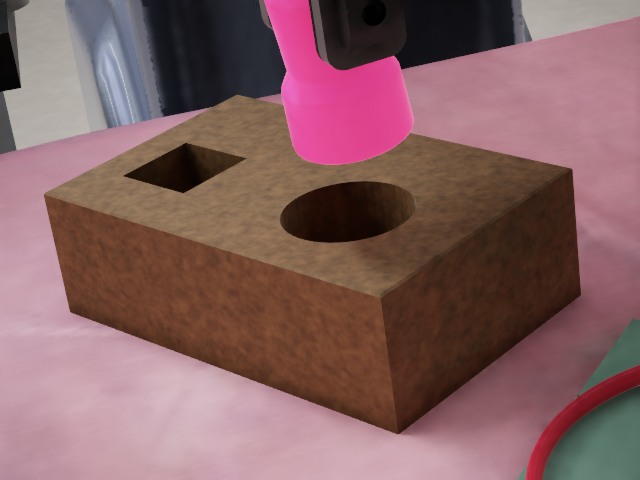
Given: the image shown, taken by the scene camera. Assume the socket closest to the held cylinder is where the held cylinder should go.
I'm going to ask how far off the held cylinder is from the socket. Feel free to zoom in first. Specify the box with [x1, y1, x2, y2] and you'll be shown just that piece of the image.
[180, 50, 540, 410]
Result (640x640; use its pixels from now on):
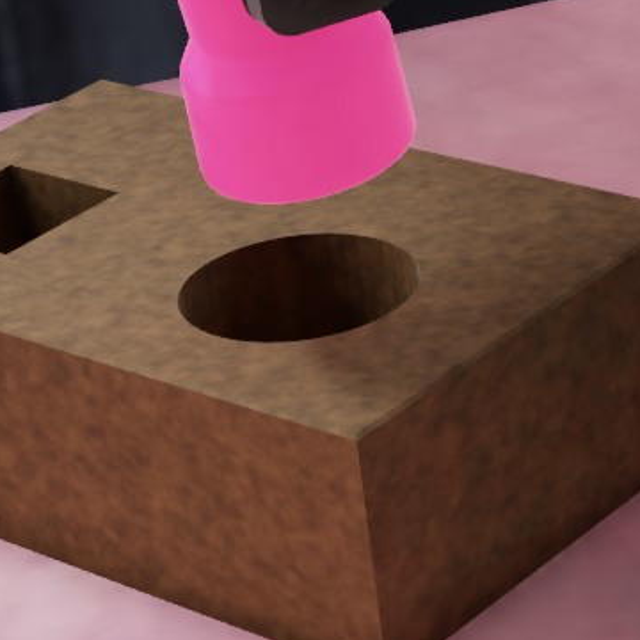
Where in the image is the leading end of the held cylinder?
[310, 157]
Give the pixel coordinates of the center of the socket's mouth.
[298, 286]
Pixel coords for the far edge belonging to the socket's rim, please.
[292, 235]
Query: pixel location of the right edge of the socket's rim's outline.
[419, 269]
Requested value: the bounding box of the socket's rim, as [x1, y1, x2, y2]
[177, 233, 420, 342]
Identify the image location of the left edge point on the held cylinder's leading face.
[205, 181]
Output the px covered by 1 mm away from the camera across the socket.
2.7
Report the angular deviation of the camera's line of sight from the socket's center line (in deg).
65
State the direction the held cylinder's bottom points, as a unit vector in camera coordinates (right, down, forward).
[0.22, 0.86, 0.47]
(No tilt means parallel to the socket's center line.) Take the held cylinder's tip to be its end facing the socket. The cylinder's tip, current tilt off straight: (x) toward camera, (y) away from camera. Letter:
y
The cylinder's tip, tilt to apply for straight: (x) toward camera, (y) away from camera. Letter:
x
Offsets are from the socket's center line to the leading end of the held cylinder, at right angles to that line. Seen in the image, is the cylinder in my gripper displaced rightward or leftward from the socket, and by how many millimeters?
Rightward, 4.5 mm
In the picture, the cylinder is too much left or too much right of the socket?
Too much right
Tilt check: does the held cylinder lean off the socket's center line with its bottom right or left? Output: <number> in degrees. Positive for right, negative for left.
6
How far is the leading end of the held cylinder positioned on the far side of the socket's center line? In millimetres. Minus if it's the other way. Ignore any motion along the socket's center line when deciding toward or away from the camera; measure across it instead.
-14.9
